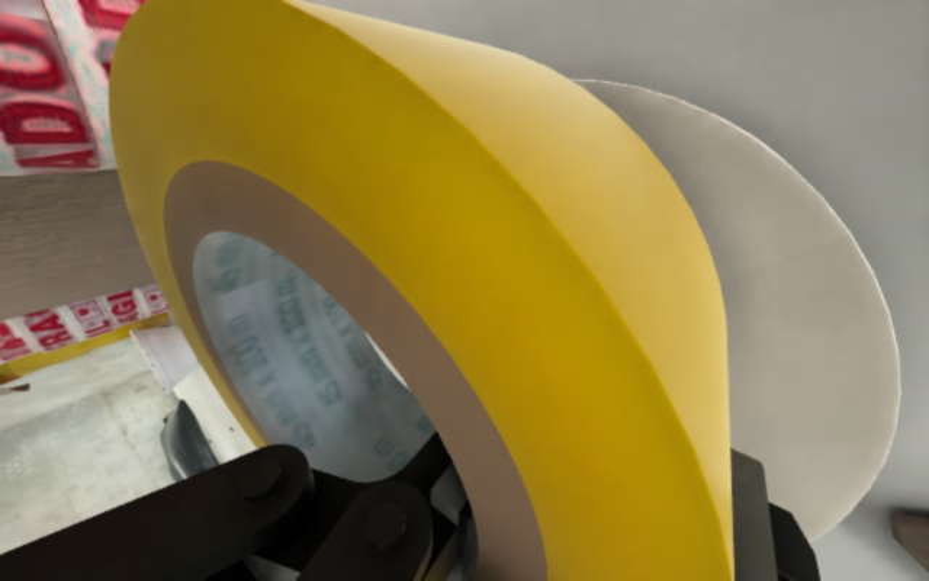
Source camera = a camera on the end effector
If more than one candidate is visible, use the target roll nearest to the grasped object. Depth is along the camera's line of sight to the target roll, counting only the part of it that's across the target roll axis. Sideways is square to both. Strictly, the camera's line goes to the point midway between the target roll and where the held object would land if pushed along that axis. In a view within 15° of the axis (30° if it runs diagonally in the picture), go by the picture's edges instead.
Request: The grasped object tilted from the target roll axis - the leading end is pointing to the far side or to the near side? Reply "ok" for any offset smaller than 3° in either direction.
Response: ok
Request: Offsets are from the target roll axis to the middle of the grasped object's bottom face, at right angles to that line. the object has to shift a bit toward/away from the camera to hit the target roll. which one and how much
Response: toward, 4.5 mm
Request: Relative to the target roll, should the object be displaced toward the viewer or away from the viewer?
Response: Toward the viewer
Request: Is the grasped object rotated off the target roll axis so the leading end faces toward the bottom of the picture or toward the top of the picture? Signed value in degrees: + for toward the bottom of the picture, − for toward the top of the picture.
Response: -6
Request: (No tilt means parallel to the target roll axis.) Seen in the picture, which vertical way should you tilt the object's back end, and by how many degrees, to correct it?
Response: Up, 6°
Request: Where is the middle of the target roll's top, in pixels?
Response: (522, 354)
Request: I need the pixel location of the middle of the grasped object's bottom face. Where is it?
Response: (438, 322)
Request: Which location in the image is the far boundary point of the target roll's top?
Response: (422, 413)
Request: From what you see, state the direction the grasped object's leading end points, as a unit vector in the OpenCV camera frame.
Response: [0.55, -0.41, 0.72]
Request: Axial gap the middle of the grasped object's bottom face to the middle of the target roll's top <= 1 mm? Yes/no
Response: no
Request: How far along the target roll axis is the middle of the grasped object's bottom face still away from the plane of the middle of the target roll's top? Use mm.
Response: 15.6 mm
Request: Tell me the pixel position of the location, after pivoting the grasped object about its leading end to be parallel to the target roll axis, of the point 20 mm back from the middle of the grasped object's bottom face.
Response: (382, 354)
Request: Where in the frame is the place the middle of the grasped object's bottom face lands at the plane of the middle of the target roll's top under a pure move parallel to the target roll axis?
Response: (471, 302)
